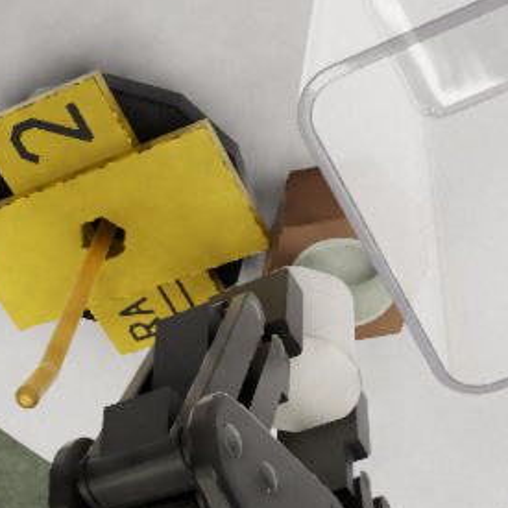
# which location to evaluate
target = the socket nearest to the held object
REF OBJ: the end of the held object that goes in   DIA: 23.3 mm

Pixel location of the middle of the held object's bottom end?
(300, 308)

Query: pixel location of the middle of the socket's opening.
(342, 284)

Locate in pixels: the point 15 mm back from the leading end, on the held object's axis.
(298, 351)

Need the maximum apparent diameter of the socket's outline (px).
101

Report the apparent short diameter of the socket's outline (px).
81

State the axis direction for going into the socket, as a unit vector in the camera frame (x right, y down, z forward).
[0.08, -0.42, 0.90]

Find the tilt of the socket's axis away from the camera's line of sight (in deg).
36

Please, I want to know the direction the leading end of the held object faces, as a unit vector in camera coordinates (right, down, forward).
[0.06, -0.43, 0.90]

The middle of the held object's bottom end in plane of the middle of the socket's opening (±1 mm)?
no

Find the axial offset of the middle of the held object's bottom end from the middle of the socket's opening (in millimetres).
16.4

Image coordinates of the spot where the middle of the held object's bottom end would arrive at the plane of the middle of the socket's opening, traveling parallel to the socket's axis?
(304, 266)

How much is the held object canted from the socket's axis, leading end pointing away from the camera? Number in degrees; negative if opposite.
0

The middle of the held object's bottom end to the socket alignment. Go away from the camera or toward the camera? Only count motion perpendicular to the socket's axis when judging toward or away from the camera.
away

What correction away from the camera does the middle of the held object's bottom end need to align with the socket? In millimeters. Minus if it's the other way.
4.5
